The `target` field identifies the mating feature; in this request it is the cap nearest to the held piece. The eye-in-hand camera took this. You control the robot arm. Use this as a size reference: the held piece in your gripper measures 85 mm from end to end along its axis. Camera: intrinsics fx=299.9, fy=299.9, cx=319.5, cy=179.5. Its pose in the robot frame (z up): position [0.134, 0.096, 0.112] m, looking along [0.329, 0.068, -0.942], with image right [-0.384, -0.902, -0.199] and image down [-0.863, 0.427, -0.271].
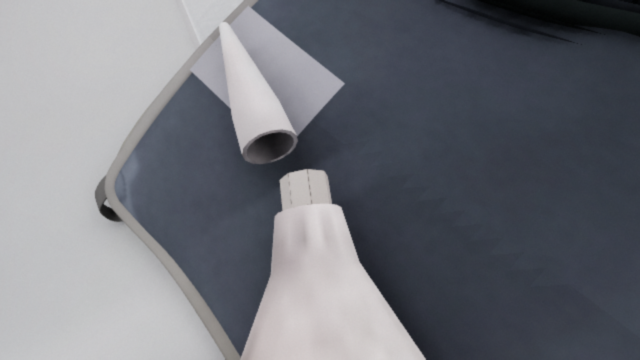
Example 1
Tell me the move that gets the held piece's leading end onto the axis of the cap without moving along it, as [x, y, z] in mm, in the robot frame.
[-0.2, 5.6, -3.0]

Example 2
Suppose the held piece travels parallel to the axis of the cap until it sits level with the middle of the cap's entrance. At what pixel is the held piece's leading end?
[285, 133]

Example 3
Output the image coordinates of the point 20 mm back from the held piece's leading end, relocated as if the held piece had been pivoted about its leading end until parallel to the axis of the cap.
[336, 255]

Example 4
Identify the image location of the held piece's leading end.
[304, 178]

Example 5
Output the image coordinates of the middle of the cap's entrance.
[270, 147]

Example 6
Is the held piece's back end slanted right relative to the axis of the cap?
No

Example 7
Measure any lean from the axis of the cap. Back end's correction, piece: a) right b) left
a

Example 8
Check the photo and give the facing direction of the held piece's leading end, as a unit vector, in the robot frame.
[0.97, -0.25, -0.03]

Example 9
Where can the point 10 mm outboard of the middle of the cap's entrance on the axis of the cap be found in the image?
[282, 178]

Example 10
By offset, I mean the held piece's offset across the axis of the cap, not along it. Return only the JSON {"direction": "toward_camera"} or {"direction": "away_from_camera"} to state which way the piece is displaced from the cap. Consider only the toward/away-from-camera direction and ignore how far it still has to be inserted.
{"direction": "toward_camera"}

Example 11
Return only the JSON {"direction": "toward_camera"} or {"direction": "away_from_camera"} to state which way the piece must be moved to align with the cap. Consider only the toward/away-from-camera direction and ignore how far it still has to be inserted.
{"direction": "away_from_camera"}

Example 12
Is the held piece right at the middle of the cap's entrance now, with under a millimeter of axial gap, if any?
No

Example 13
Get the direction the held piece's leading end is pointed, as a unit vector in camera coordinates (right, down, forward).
[-0.14, -0.93, 0.33]

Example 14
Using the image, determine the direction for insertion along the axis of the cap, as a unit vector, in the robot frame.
[1.00, 0.00, -0.06]

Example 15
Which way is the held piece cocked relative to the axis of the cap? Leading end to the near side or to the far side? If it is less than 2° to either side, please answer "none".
Near side

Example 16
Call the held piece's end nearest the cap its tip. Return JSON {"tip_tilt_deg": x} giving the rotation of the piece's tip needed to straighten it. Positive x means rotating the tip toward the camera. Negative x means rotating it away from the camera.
{"tip_tilt_deg": -4.0}

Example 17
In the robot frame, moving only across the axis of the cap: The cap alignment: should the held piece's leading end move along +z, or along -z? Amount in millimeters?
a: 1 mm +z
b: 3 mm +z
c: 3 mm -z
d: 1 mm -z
c

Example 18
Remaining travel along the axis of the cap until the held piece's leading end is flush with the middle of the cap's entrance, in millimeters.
14 mm
